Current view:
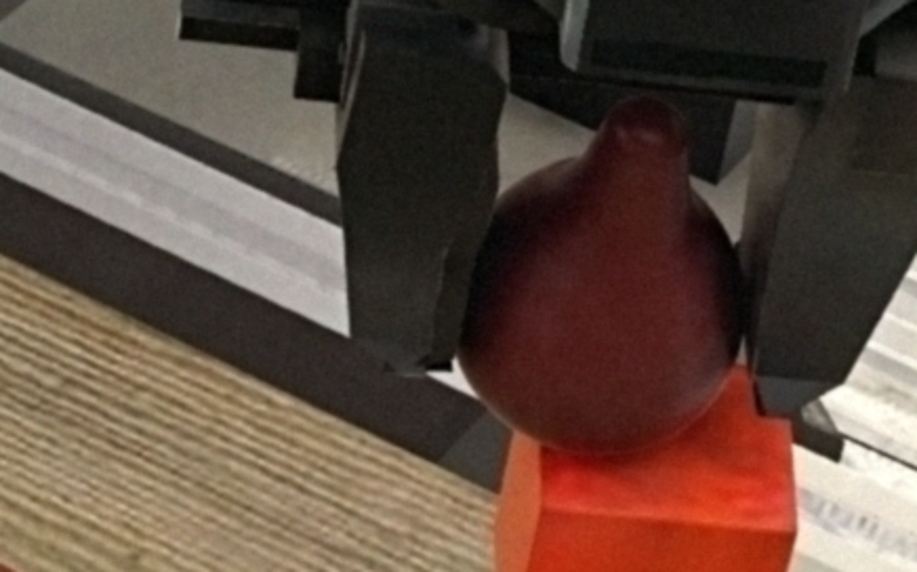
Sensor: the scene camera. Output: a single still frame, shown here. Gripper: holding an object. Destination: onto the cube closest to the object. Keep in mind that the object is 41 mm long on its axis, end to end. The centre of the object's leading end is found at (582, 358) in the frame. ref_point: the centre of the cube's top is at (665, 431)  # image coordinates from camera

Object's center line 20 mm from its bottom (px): (615, 242)
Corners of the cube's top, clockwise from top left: (533, 331), (788, 364), (802, 534), (535, 501)
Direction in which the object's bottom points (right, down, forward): [-0.17, 0.64, 0.75]
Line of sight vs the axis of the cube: 52 degrees
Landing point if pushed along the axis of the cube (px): (575, 390)
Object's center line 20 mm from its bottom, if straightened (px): (613, 217)

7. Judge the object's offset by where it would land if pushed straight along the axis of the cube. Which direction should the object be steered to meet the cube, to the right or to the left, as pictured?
It should be steered to the right.

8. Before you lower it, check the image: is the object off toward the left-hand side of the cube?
Yes

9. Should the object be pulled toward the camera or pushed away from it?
pulled

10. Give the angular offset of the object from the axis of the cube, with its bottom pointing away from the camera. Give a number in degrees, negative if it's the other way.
11
